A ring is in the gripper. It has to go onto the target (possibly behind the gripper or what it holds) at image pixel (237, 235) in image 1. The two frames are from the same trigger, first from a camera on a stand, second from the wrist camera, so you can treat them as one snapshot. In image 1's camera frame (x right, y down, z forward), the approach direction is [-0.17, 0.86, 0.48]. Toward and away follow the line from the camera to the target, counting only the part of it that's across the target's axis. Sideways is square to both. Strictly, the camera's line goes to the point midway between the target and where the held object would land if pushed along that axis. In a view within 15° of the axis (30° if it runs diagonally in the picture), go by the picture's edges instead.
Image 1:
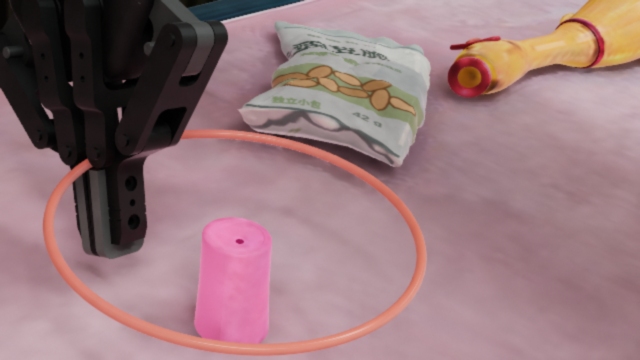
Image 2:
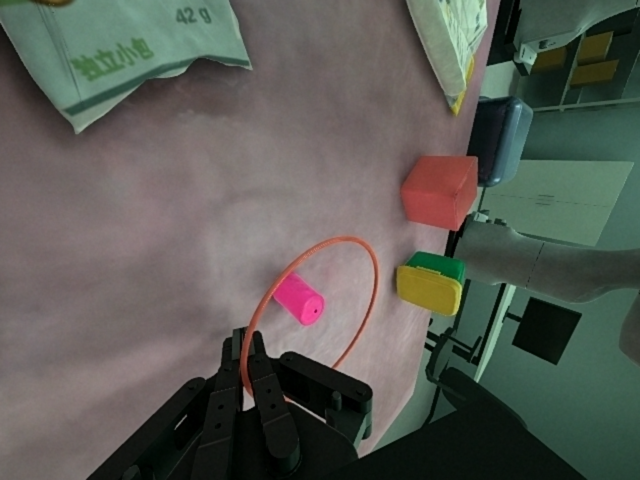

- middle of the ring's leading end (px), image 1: (239, 229)
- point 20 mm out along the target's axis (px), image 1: (244, 191)
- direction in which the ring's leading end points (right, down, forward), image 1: [-0.15, 0.84, 0.51]
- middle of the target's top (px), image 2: (313, 310)
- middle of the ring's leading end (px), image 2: (323, 319)
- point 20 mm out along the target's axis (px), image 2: (329, 323)
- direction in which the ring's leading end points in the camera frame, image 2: [-0.68, -0.31, 0.67]
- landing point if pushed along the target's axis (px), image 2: (317, 314)
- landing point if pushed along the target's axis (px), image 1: (236, 246)
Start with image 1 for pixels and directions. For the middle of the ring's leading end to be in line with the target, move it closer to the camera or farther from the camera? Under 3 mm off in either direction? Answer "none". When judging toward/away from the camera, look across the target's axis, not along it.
farther
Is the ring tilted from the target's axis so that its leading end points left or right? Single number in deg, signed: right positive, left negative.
1
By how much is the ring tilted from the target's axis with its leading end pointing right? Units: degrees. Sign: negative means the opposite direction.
1
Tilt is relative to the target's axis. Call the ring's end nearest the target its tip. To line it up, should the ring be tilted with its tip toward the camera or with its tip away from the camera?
Tilt it 3° with its tip toward the camera.
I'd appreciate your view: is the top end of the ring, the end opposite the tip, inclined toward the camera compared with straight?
Yes
